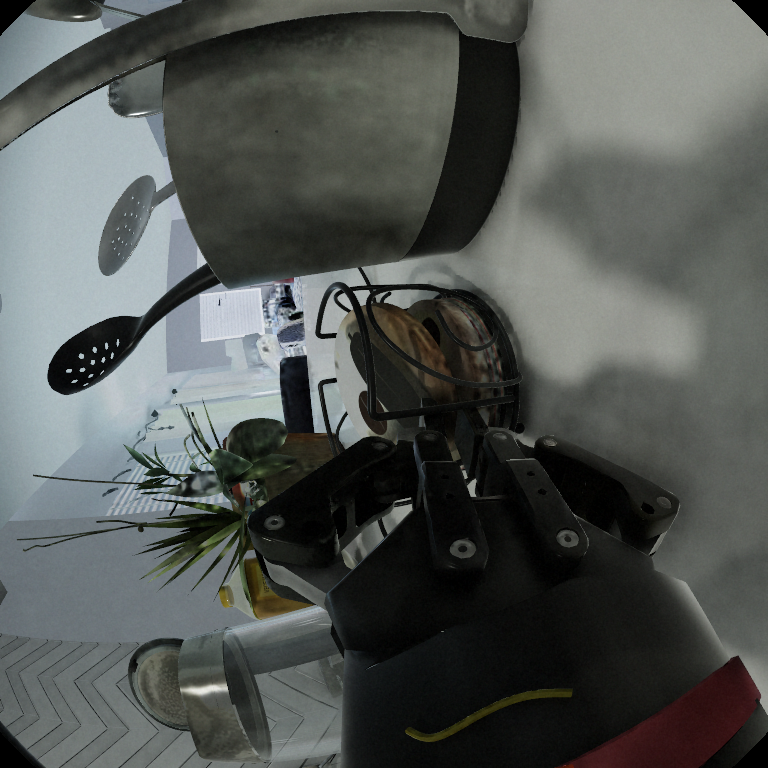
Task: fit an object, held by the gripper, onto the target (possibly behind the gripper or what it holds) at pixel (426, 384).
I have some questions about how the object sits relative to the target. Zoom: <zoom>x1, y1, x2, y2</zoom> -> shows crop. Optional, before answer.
<zoom>260, 250, 560, 550</zoom>
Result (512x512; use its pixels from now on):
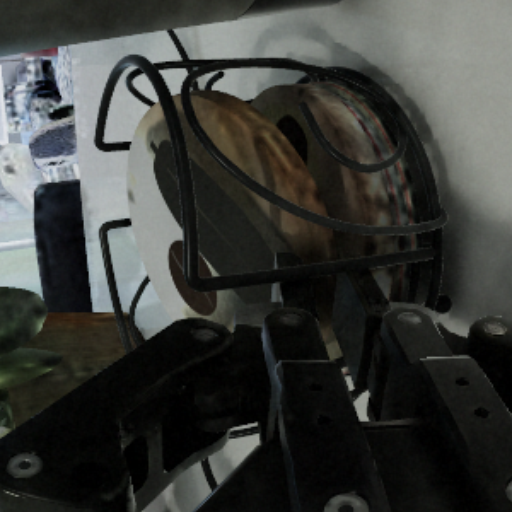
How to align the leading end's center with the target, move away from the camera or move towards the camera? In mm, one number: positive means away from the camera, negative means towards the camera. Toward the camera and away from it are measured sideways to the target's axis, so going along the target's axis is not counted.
-0.8
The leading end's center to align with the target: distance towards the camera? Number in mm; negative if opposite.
0.8
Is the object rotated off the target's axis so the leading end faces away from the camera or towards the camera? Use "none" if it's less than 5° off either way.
away
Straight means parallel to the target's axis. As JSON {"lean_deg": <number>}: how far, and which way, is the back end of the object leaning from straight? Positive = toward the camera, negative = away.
{"lean_deg": 12}
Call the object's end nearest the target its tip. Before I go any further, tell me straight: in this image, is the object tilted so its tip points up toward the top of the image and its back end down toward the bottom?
Yes
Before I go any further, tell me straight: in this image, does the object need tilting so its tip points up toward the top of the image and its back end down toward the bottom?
No
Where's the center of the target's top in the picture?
[284, 229]
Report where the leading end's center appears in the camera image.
[228, 236]
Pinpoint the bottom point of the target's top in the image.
[303, 369]
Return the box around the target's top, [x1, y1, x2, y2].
[227, 84, 369, 369]
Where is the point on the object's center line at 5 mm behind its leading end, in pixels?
[216, 240]
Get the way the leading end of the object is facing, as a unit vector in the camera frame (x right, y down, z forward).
[0.78, -0.31, 0.54]
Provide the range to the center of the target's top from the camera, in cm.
21.2 cm
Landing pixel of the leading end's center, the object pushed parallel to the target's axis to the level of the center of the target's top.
[282, 228]
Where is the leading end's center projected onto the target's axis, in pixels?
[229, 237]
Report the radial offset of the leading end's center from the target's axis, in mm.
0.9 mm
